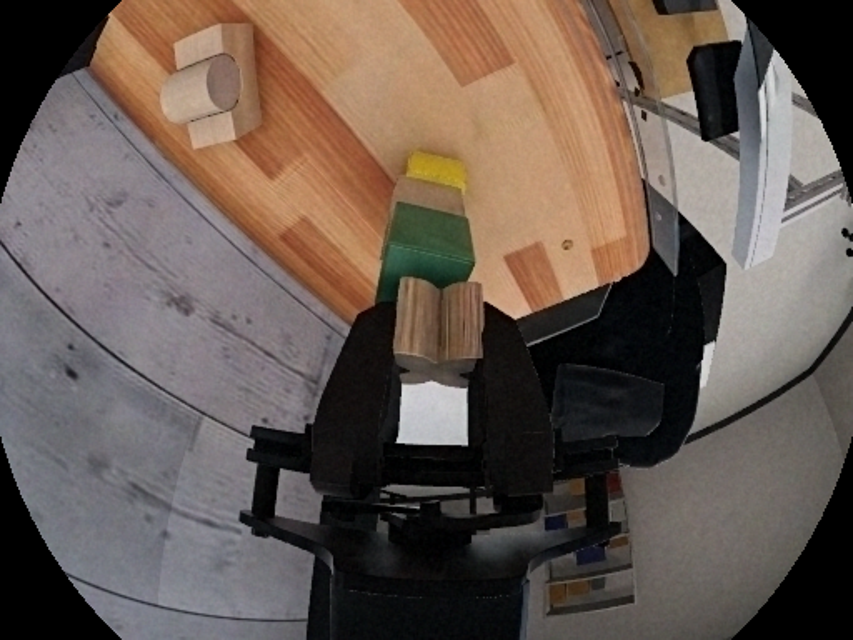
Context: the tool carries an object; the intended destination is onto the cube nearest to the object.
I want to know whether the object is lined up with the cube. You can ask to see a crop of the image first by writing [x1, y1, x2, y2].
[290, 180, 550, 440]
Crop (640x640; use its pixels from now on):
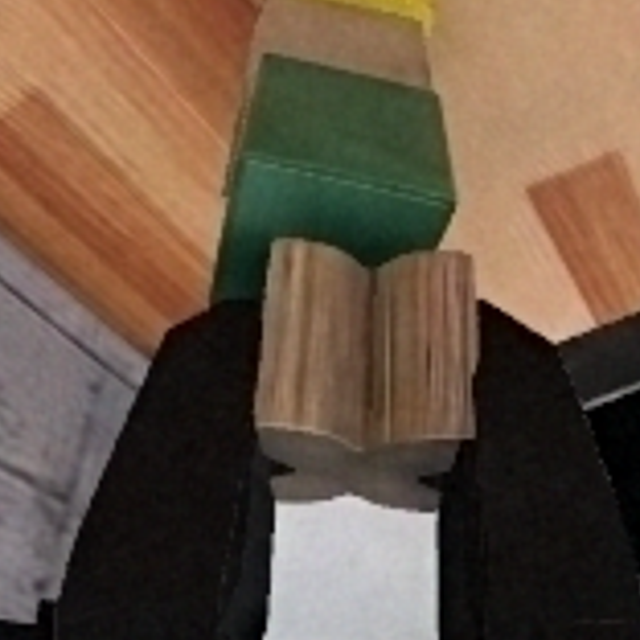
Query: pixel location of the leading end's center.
(364, 299)
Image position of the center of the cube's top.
(324, 261)
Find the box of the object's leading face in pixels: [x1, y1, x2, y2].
[268, 234, 476, 353]
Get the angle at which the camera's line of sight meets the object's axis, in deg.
55
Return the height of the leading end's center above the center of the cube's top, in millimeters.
6
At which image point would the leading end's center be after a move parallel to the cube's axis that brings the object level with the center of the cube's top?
(364, 269)
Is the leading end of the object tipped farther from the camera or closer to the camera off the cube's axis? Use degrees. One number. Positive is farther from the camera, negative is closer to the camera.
-10
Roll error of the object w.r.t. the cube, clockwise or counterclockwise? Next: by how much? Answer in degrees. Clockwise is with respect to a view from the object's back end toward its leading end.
11° counterclockwise
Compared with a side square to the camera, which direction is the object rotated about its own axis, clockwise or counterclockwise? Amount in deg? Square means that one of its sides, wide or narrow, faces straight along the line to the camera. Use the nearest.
3° clockwise
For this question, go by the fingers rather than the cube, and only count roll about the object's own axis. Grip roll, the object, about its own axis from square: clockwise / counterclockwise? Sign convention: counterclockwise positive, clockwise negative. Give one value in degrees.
-4
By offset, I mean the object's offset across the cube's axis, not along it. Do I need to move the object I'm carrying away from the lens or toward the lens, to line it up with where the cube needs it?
I need to move it toward the lens.
